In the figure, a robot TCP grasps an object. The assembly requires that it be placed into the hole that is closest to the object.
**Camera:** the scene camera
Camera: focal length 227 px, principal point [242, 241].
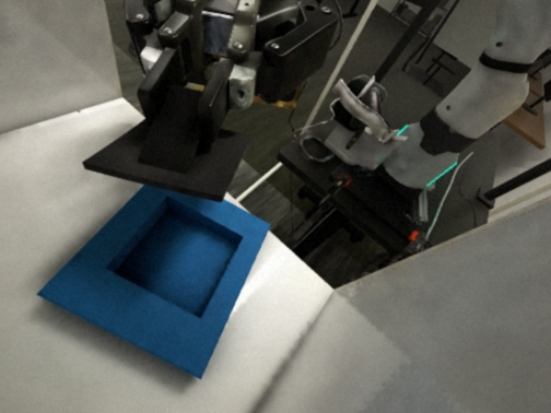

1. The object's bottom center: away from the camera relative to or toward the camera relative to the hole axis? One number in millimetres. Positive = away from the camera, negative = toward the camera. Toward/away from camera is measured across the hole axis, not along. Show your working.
Bottom at [181, 154], hole at [182, 250]
Gap along the axis ≈ 55.7 mm
Pushed straight in, it lands at [178, 210]
Its miss has a component of 39.6 px away from the camera
Scale that way ≈ 1.18 px/mm
Offset = 39.6 / 1.18 = 33.6 mm
Answer: 33.6
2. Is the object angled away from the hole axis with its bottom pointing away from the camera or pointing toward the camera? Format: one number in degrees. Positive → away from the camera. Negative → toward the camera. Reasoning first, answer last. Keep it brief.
If it were straight, the object would be seen about 47° from end-on
It's seen about 62° from end-on
Its top leans 62 - 47 = 15° away from the camera, so its bottom points toward the camera
Answer: -15
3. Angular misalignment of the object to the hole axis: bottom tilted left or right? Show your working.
Bottom at [181, 154]
20 mm back along its center line: [178, 115]
If it were straight, that would be at [183, 121]
The difference has a component of 5.5 px left
At about 2.17 px/mm, that's 5.5 / 2.17 = 2.5 mm
Its top leans asin(2.5 / 20) = 7° that way, so its bottom points right
Answer: Right
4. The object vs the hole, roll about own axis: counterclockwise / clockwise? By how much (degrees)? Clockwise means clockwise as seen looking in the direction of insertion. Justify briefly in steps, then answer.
Across its bottom, its midline runs from [125, 140] to [238, 167]
Matched to the hole, that would run from [131, 137] to [235, 172]
So it's rolled about 9° counterclockwise
Answer: 9° counterclockwise
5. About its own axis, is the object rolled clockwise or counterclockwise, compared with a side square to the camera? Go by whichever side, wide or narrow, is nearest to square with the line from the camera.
Clockwise
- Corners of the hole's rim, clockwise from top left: [167, 195], [243, 236], [200, 318], [104, 268]
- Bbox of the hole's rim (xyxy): [104, 195, 243, 318]
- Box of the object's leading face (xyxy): [84, 119, 250, 204]
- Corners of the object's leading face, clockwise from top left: [84, 171], [154, 119], [250, 141], [221, 204]
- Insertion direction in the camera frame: [-0.27, 0.45, 0.85]
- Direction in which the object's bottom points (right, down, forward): [-0.13, 0.66, 0.74]
